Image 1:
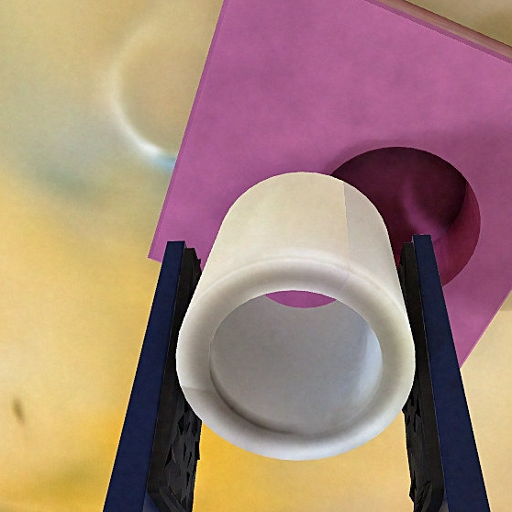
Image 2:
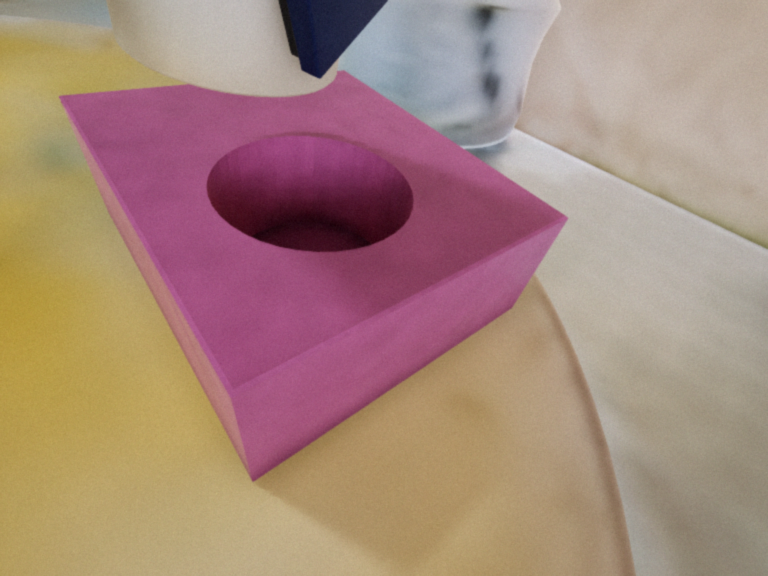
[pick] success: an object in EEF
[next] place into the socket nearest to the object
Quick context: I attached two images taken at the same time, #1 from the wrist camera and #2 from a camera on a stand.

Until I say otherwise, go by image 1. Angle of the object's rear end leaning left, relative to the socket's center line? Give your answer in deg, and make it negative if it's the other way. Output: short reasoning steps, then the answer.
Leading end at (303,253)
30 mm back along its center line: (299,316)
If it were straight, that would be at (289,322)
The difference has a component of 9.4 px right
At about 4.95 px/mm, that's 9.4 / 4.95 = 1.9 mm
Its rear end leans asin(1.9 / 30) = 4° that way, so its leading end points left
So: -4

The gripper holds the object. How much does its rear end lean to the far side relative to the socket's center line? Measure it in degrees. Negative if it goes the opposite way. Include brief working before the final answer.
If it were straight, the object would be seen about 28° from end-on
It's seen about 25° from end-on
Its rear end leans 28 - 25 = 3° to the near side, so its leading end points to the far side
So: -3

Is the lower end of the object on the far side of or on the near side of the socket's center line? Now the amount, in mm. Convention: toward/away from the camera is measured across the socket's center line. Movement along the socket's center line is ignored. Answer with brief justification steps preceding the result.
Image 1: leading end at (303,253), socket at (393,228)
Image 2: leading end at (235,52), socket at (315,184)
Let g be the gap along the axis, d the offset away from image 1's camera, and s the offset to the right in image 1
s ≈ -22.7 mm
In image 1 it looks 4.3 mm out along the axis: 0.43 g + 0.89 d + 0.14 s = 4.3
In image 2 it looks 25.0 mm out along the axis: 0.84 g - 0.43 d - 0.32 s = 25.0
Solving: g = 20.4 mm, d = -1.4 mm
So: 1.4 mm to the near side
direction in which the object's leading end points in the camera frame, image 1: [0.02, -0.43, 0.90]
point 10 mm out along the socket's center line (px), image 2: (317,143)
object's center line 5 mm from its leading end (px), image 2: (234,25)
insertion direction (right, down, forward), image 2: [-0.16, 0.68, 0.72]
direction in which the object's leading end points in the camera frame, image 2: [-0.24, 0.67, 0.70]
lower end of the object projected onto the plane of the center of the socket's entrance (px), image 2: (245,145)
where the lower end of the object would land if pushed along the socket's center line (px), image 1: (310,219)

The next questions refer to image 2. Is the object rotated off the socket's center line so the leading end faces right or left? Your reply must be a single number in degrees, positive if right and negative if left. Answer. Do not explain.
-4

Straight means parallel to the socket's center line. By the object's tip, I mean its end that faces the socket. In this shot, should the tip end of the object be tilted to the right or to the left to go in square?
It should be tilted to the right.

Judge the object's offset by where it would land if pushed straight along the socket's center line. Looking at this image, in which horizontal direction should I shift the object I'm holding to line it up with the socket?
To the right.

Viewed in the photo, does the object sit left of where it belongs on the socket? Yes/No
Yes
